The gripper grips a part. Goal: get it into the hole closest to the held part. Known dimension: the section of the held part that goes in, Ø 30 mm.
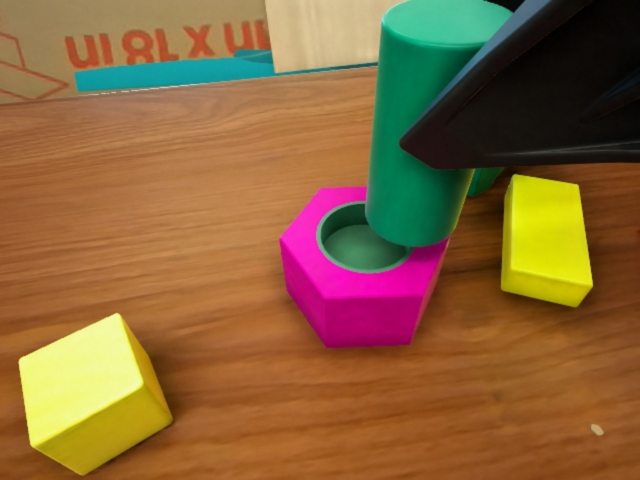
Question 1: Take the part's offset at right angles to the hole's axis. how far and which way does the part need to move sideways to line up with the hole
14.1 mm left

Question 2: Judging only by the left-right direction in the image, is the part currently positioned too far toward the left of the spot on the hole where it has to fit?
No
